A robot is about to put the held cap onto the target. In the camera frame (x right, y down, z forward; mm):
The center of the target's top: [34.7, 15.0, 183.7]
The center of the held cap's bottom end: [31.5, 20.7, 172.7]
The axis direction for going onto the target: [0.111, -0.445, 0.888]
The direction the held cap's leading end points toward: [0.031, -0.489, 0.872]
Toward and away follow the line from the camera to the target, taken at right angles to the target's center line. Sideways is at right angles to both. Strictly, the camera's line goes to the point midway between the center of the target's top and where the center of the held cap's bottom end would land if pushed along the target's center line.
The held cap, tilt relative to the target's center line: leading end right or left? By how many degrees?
4° left
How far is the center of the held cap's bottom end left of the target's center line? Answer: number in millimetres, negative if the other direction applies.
+1.8
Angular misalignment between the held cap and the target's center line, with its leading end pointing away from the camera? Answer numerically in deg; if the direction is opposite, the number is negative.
-3
